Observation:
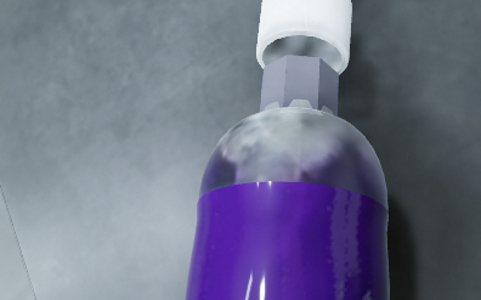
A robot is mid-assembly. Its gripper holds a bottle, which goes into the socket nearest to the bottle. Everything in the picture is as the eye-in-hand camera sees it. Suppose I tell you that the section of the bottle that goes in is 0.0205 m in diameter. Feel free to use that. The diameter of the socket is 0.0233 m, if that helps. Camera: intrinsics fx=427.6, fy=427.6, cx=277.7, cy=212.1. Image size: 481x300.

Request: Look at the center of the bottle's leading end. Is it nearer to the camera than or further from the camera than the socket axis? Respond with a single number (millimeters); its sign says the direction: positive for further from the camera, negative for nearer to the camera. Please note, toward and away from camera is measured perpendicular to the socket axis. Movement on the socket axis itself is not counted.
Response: -2.8
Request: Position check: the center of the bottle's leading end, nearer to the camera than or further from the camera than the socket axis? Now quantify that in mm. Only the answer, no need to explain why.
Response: nearer, 2.8 mm
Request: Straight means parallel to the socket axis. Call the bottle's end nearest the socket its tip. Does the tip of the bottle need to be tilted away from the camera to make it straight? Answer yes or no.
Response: no
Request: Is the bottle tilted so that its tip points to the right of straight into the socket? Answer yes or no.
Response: no
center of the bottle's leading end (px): [299, 79]
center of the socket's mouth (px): [302, 60]
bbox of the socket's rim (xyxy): [262, 35, 341, 81]
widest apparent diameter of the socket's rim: 80 px
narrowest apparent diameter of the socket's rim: 46 px
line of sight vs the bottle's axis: 55.4 deg
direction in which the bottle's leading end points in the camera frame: [0.06, -0.95, 0.30]
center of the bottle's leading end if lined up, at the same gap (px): [300, 84]
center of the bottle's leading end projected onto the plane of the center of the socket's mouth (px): [301, 54]
